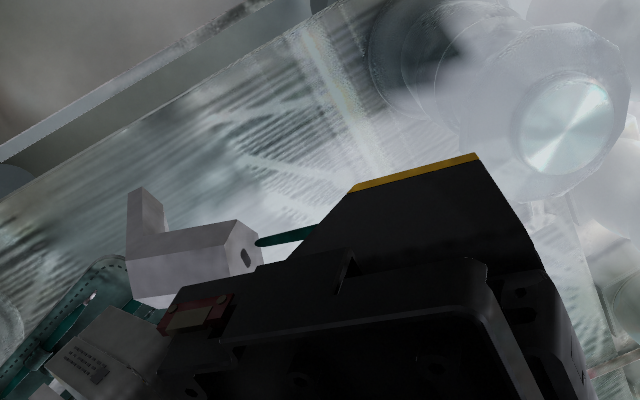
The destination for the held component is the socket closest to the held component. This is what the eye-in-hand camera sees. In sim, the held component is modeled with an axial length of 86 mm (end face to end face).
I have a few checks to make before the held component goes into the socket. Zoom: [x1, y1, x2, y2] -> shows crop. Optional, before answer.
[220, 190, 330, 300]
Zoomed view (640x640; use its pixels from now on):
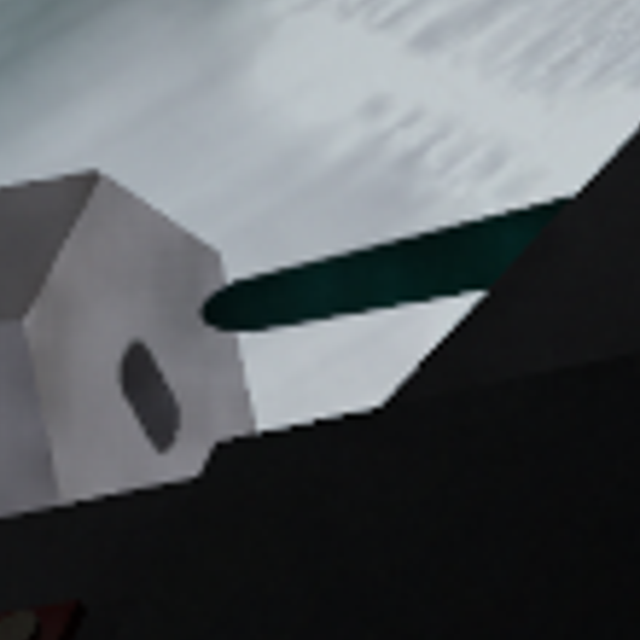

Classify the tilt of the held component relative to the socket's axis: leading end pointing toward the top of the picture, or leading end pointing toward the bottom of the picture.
Down

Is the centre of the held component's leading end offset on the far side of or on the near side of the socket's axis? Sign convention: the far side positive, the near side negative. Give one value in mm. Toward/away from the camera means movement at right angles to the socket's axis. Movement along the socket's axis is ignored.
7

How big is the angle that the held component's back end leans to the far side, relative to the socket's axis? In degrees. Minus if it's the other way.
-8.8

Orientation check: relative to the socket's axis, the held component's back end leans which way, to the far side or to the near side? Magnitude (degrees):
Near side, 8.8 deg

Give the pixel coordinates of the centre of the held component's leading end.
(209,314)

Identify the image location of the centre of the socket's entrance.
(150,397)

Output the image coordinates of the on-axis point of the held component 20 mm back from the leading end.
(469,256)

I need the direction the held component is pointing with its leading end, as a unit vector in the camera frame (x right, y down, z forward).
[-0.82, 0.21, 0.53]

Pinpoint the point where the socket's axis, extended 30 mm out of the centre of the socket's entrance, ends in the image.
(599,328)

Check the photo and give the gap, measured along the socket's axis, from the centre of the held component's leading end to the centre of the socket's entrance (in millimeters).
1 mm

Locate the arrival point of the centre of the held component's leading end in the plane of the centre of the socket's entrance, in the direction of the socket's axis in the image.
(196,316)
